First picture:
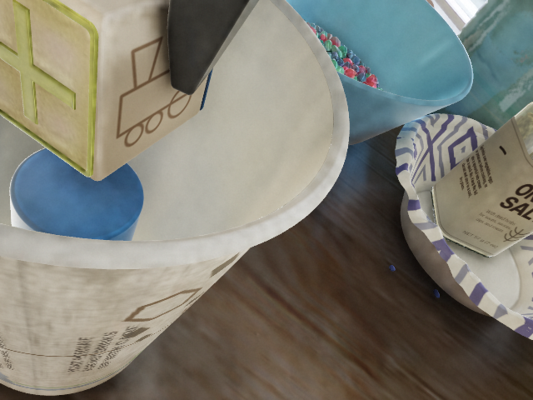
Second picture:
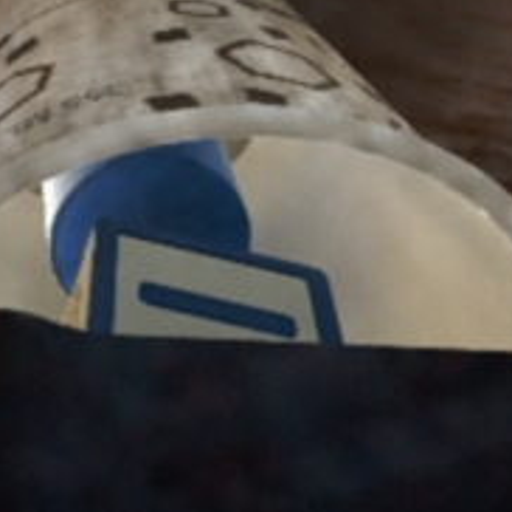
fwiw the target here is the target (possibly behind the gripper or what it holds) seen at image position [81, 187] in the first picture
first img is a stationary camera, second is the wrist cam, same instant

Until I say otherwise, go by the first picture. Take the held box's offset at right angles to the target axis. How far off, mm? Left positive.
-0.9 mm
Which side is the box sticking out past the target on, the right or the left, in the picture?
right
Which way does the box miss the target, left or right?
right
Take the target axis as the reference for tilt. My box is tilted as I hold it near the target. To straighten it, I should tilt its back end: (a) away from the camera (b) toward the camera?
b
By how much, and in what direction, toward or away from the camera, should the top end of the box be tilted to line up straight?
1.7° toward the camera
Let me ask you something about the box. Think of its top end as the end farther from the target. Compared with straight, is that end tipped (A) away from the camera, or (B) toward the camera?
A
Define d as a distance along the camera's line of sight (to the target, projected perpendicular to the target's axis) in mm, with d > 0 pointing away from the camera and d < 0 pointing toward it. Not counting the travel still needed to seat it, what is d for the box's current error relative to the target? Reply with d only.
1.7
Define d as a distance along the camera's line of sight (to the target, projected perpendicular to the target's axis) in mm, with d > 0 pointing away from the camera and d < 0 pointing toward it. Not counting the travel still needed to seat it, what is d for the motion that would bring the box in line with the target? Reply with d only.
-1.7
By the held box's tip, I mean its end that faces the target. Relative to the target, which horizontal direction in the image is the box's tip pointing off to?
Right
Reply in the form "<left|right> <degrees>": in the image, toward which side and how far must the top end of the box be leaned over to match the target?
right 5.6
